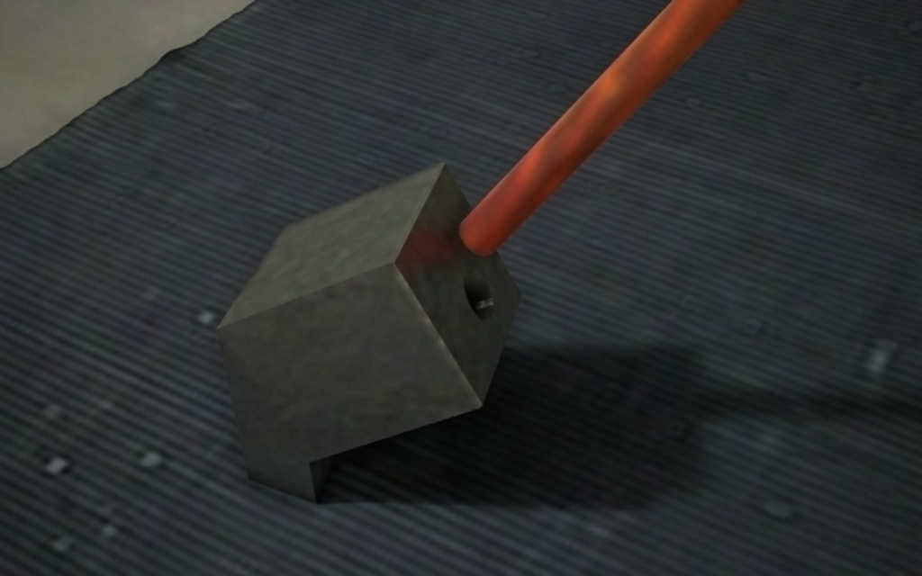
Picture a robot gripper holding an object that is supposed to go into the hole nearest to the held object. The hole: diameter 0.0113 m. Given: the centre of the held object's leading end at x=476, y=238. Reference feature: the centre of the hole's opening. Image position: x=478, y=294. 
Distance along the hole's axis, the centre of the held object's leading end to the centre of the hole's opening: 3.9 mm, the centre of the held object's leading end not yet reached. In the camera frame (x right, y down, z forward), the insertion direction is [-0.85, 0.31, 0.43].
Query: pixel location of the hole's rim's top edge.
x=468, y=267
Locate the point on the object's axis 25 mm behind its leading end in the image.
x=549, y=163
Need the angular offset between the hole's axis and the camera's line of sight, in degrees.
65 degrees
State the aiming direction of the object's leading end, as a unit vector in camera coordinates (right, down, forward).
[-0.53, 0.53, 0.66]
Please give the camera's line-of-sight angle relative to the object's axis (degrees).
51 degrees
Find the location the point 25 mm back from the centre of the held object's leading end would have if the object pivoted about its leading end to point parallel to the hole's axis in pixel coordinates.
x=590, y=195
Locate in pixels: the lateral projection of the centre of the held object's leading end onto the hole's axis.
x=495, y=288
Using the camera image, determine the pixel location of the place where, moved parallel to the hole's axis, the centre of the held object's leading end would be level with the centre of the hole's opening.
x=460, y=244
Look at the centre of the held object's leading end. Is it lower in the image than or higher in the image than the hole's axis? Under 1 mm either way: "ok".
higher
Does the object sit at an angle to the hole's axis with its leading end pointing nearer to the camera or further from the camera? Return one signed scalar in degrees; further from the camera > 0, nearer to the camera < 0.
18
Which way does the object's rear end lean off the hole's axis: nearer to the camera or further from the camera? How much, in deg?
nearer, 18 degrees
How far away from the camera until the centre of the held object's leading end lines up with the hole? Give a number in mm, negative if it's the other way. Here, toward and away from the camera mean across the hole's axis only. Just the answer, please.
0.1
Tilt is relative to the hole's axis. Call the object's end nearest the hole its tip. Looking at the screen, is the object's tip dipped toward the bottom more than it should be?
Yes
